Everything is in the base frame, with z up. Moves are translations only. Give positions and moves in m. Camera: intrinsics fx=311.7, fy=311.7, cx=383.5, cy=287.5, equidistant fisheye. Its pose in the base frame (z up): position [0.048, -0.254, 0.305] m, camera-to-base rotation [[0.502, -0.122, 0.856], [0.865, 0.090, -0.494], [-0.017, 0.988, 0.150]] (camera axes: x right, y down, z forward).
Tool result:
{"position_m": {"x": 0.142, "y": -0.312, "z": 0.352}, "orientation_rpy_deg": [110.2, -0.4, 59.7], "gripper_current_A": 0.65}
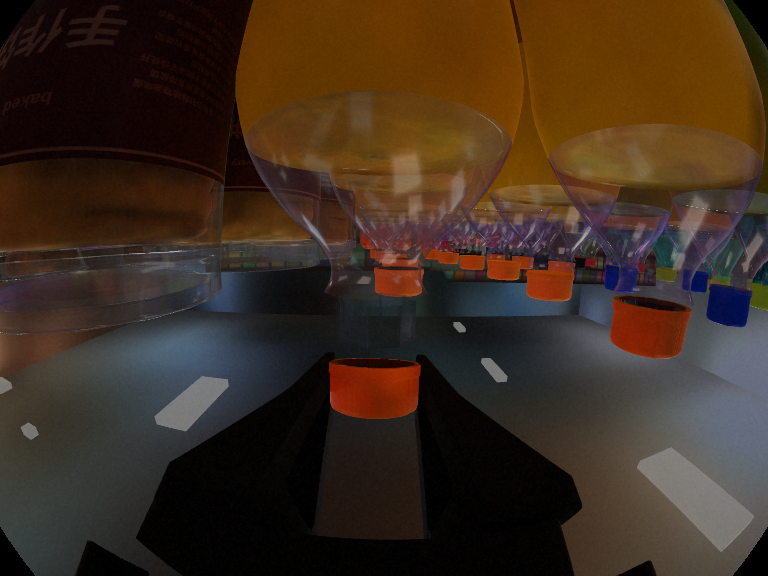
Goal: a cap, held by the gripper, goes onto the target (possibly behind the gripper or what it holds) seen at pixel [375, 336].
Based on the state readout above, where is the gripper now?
{"x": 0.142, "y": -0.312, "z": 0.352}

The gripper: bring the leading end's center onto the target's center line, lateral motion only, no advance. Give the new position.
{"x": 0.142, "y": -0.312, "z": 0.352}

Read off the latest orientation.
[110.2, -0.4, 59.7]
